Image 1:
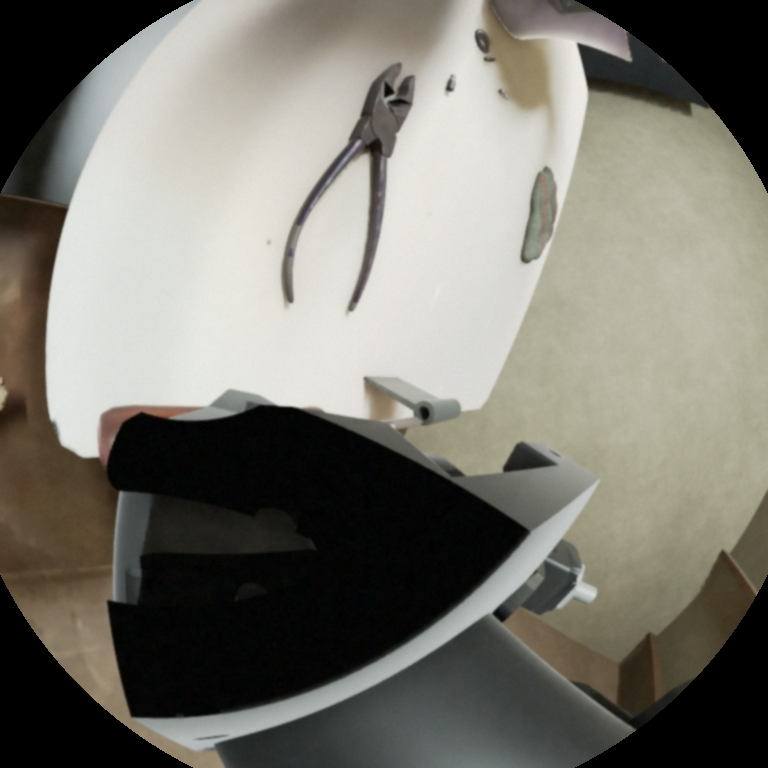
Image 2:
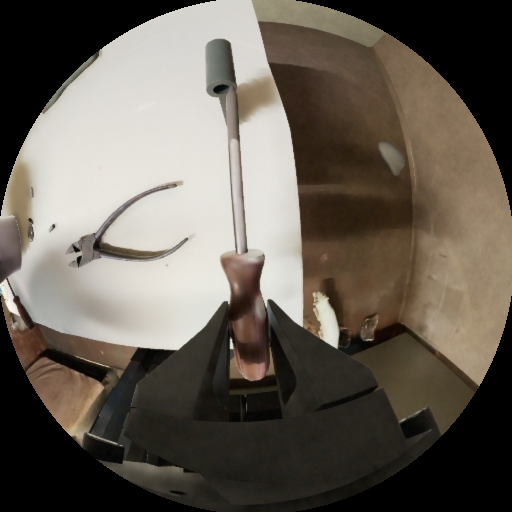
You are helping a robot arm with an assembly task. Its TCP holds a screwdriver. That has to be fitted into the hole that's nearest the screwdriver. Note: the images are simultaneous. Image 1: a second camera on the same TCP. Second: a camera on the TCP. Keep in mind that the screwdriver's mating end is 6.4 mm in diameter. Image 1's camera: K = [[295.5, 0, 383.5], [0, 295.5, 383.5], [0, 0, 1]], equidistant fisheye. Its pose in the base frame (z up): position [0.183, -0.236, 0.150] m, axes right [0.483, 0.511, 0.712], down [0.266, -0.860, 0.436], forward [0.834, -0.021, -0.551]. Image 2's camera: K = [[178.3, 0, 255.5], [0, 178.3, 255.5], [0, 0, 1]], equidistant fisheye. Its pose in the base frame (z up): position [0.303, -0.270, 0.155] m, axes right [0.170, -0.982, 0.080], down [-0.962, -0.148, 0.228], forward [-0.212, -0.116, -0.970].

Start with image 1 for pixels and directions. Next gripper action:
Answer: Swing the screwdriver's rear end 3° down in the image and 2° away from the camera, pivoting on its leading end. Move the screwdriver 5.6 mm up in the image and 2.4 mm toward the camera. Then guide it straight in.
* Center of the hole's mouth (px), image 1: (423, 413)
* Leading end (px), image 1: (422, 421)
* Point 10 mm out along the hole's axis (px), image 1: (416, 414)
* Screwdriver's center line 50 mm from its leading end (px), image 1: (380, 425)
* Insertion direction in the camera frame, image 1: [0.61, 0.00, 0.79]
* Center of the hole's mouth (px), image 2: (221, 89)
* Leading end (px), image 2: (231, 86)
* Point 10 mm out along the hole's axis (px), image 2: (222, 101)
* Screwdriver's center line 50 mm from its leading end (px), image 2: (235, 159)
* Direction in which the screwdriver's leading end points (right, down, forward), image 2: [-0.07, -0.97, -0.23]
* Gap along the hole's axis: 0.1 mm
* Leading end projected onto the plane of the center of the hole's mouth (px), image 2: (231, 86)
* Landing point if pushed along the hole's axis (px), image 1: (422, 421)
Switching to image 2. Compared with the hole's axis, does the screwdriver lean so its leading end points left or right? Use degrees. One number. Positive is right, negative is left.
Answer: 3
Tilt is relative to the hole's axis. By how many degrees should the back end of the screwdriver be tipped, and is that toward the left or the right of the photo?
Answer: 3°, toward the right.
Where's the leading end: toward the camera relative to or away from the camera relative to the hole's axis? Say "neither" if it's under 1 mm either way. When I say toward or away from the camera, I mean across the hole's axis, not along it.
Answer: Toward
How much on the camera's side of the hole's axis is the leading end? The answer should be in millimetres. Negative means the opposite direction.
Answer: 1.6
